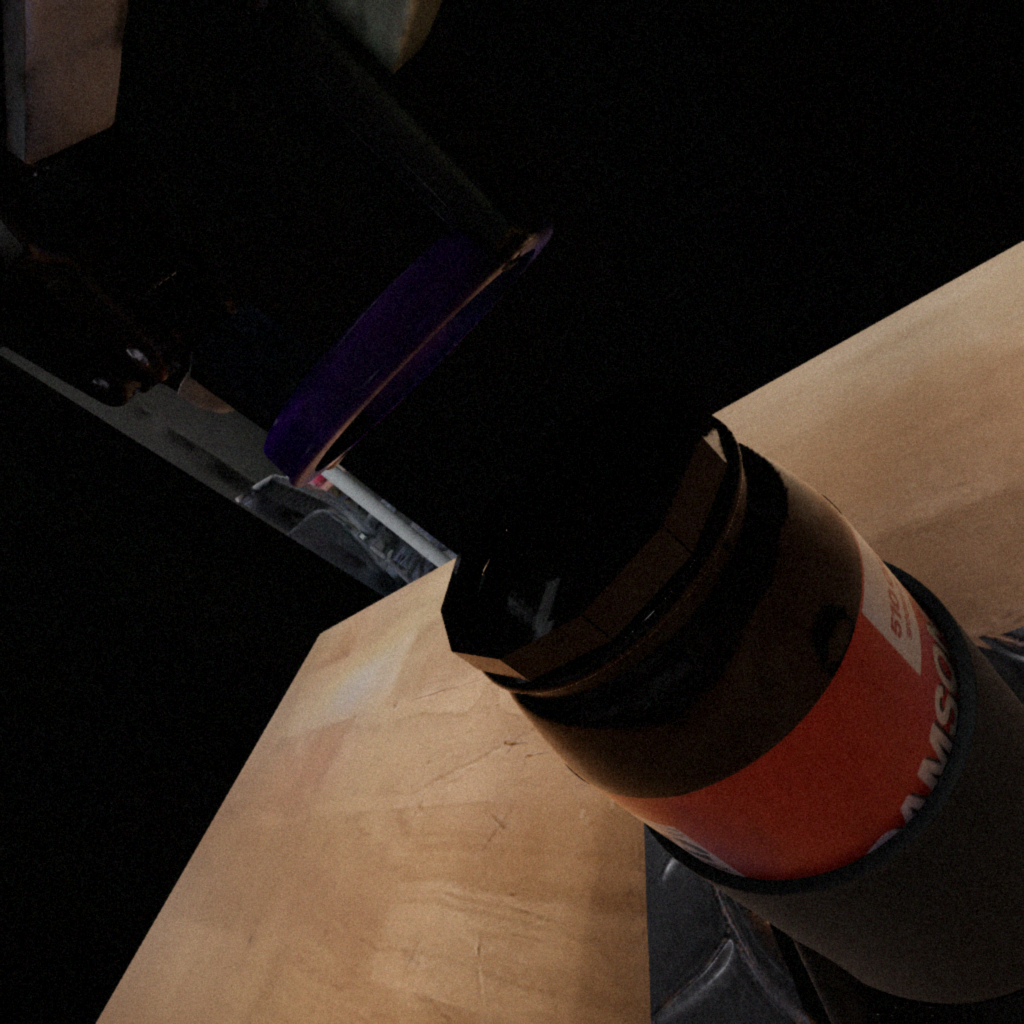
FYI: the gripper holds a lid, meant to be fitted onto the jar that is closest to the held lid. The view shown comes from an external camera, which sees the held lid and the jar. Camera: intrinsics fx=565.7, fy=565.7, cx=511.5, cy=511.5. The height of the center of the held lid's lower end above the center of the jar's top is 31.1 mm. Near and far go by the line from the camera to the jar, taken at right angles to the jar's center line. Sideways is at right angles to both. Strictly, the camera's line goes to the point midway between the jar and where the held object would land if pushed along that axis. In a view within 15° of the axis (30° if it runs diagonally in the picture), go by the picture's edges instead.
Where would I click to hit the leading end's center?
(425, 364)
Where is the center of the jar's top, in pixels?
(553, 508)
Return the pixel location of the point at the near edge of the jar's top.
(621, 575)
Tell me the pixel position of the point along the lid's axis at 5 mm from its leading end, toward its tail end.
(406, 344)
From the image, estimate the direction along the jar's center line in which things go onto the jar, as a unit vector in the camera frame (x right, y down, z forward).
[0.71, 0.60, 0.36]
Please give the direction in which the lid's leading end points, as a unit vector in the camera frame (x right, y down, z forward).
[0.69, 0.69, 0.22]
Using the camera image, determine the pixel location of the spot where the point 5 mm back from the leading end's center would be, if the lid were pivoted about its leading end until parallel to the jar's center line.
(404, 345)
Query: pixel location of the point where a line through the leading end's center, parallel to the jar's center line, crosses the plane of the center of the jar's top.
(537, 466)
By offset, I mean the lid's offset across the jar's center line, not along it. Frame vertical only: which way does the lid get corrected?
Toward the bottom
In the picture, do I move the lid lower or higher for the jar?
Move it lower in the picture.
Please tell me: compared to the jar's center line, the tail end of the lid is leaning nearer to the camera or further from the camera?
further
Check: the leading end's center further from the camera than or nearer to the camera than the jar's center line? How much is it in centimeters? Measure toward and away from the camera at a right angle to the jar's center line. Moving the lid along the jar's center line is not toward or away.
further, 2.07 cm
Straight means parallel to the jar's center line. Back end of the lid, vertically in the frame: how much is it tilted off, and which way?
4°, up
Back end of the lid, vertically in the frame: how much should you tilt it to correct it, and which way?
4°, down
